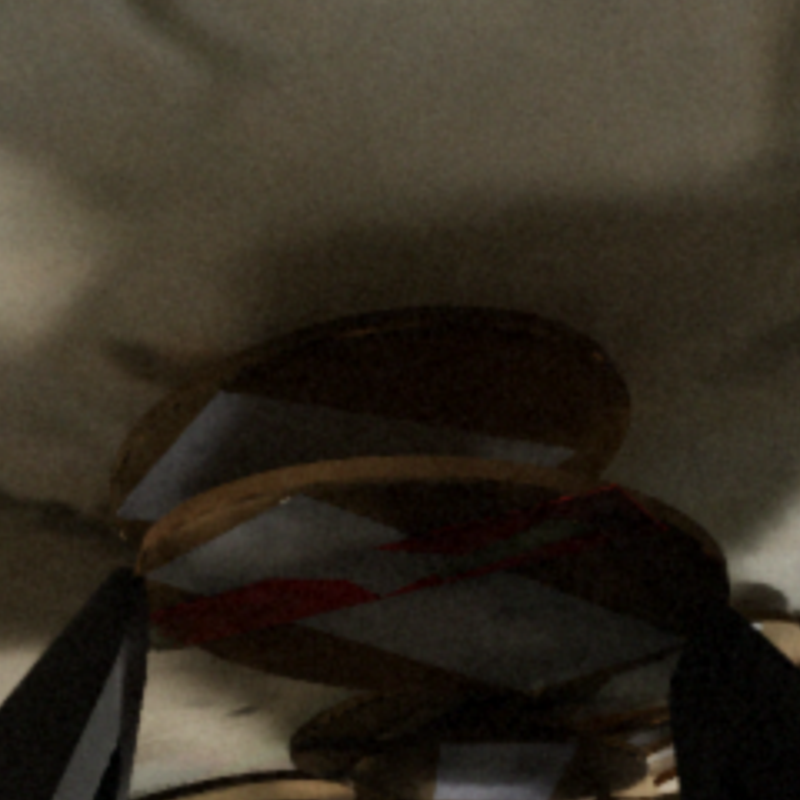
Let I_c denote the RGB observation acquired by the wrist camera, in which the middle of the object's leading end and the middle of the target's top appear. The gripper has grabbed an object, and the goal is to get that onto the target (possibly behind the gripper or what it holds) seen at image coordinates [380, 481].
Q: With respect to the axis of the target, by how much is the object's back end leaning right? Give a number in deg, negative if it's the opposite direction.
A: -13
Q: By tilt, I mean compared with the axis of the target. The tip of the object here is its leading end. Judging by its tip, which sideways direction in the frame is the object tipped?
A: Right
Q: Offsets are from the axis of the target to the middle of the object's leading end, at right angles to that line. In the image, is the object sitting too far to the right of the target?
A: Yes
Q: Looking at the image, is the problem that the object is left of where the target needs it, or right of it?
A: It's right of it.
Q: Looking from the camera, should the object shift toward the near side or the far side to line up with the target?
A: Far side
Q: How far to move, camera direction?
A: 4 mm away from the camera.
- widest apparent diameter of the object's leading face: 589 px
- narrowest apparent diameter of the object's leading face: 222 px
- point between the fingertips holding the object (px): (422, 630)
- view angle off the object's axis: 69°
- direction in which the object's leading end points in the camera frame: [0.03, -0.82, 0.56]
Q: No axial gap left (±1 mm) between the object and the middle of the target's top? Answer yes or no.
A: no
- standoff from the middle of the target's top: 15 mm
